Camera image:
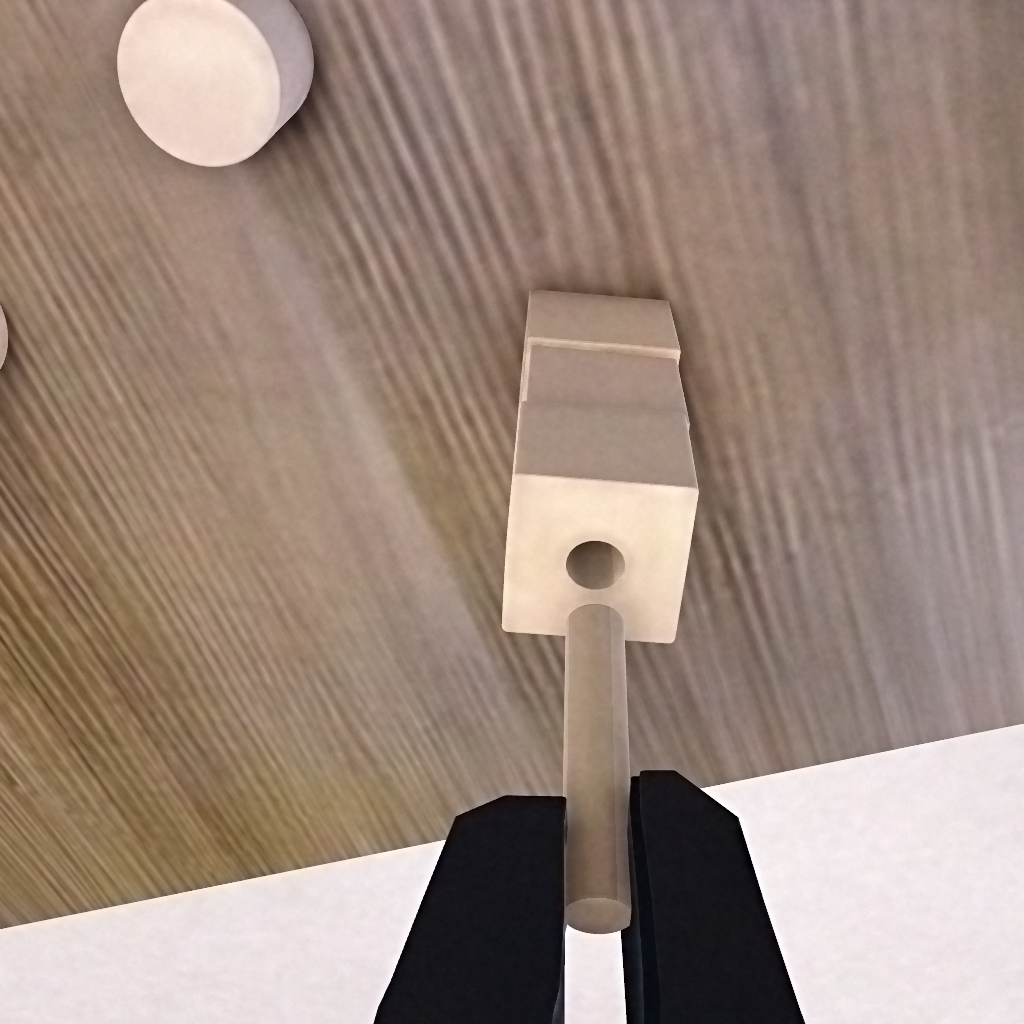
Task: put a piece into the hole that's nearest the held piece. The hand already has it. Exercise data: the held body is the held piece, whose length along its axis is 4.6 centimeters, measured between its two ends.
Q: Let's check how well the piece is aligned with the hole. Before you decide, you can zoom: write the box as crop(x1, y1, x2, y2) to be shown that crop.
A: crop(460, 480, 820, 840)
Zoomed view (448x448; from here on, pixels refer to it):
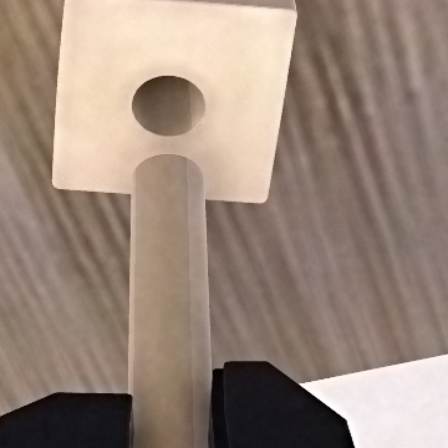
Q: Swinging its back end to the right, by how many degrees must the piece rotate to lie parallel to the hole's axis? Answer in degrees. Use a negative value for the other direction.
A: 1
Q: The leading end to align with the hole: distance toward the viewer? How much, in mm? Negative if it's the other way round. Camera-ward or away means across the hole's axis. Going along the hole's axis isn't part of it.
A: -0.3
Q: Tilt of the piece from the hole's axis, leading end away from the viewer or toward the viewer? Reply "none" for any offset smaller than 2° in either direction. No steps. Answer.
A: toward
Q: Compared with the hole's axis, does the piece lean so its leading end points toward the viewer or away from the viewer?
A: toward
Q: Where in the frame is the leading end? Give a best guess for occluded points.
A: (167, 177)
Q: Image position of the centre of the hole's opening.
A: (168, 107)
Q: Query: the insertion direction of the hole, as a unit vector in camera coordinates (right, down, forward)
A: [0.04, -0.52, 0.85]
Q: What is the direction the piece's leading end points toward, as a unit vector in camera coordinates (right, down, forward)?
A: [0.05, -0.66, 0.75]
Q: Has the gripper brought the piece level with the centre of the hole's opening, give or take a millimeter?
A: no
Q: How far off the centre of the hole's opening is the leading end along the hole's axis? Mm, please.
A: 15.2 mm
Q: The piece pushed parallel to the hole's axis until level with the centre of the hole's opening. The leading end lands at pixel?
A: (165, 105)
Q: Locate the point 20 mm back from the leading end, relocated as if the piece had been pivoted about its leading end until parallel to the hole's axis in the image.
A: (171, 291)
